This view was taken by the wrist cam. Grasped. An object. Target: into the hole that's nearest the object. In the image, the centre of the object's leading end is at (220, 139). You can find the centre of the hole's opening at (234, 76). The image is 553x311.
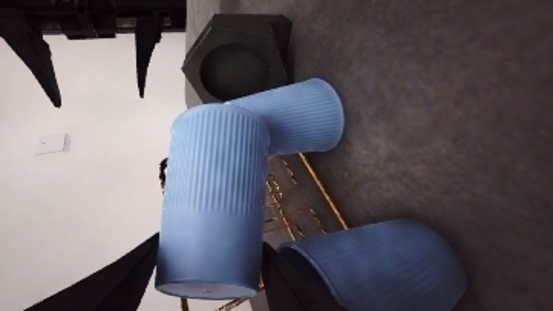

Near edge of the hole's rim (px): (238, 43)
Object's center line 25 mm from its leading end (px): (218, 163)
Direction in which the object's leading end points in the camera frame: [0.02, -0.71, 0.70]
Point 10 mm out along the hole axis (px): (234, 80)
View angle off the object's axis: 51°

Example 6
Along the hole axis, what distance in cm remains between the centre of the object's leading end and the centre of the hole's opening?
Can't tell exactly from this far: probably 10.6 to 13.6 cm. A closer look would settle it.
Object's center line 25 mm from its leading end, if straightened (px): (217, 163)
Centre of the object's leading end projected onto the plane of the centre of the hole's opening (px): (227, 70)

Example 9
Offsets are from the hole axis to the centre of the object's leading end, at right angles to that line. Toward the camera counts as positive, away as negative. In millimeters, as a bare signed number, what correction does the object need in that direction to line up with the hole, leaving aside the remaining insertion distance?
-8

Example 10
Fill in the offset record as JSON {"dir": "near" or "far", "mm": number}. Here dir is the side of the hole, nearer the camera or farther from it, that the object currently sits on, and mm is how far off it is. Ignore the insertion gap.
{"dir": "near", "mm": 8}

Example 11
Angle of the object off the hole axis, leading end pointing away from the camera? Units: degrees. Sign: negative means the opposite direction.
-2

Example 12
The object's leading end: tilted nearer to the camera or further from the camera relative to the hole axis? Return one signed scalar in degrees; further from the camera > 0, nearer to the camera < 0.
-2
